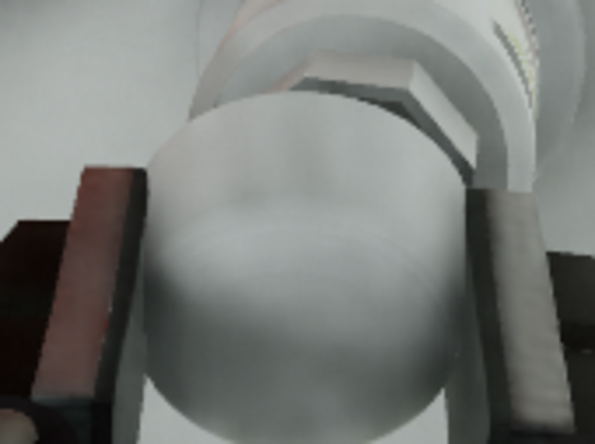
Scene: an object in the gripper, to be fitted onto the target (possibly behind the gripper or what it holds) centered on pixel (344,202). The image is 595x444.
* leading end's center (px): [301, 229]
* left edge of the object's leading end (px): [133, 195]
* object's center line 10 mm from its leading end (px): [298, 301]
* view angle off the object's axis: 40.1°
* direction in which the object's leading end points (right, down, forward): [0.04, -0.56, 0.83]
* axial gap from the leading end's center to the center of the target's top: 0.0096 m
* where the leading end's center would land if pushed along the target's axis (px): [312, 199]
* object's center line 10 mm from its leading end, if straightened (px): [289, 265]
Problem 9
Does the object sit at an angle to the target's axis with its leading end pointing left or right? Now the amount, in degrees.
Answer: 10.1° left
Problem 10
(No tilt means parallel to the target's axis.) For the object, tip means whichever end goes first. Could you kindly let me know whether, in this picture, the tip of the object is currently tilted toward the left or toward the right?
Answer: The tip is tilted toward the left.
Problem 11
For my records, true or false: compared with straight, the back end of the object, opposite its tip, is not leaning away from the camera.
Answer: False
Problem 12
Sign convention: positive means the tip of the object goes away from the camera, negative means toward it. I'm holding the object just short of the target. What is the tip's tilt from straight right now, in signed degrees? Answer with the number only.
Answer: -19.8
